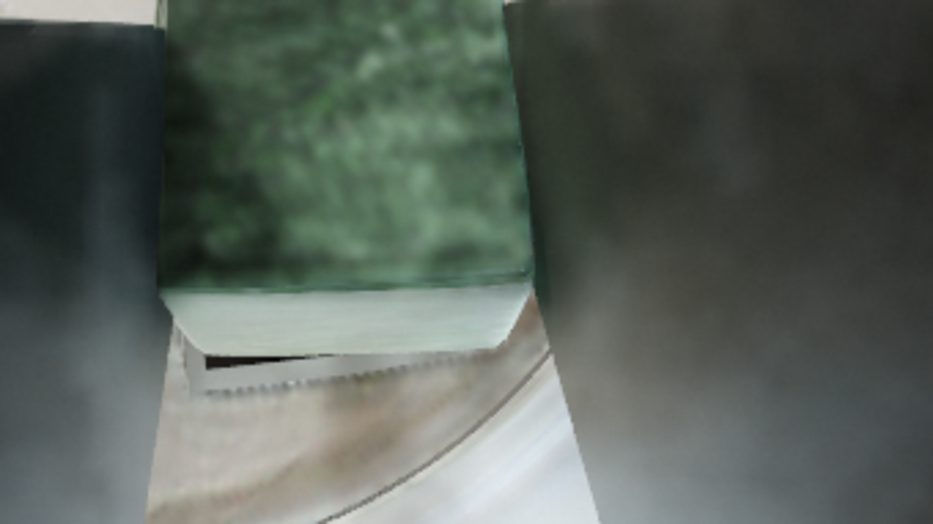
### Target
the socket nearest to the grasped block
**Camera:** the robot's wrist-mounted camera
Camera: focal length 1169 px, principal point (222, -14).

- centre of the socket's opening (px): (324, 222)
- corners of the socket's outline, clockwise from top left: (153, 111), (446, 61), (516, 347), (188, 400)
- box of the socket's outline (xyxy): [153, 61, 516, 400]
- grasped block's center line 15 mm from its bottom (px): (337, 162)
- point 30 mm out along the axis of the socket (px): (315, 142)
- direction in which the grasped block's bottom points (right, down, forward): [0.12, 0.45, 0.88]
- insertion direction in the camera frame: [0.11, 0.43, 0.90]
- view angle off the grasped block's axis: 16°
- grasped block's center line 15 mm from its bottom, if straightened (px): (339, 165)
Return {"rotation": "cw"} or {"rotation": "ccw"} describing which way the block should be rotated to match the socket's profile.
{"rotation": "ccw"}
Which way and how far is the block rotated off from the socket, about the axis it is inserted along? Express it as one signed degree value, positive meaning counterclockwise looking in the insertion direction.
-8°
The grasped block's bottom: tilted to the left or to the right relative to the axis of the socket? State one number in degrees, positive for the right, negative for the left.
1
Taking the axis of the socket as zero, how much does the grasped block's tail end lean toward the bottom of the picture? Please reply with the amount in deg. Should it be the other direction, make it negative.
-1
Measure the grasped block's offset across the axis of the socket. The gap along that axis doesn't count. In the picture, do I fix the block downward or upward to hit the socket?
Fix it upward in the picture.
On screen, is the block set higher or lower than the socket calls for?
lower
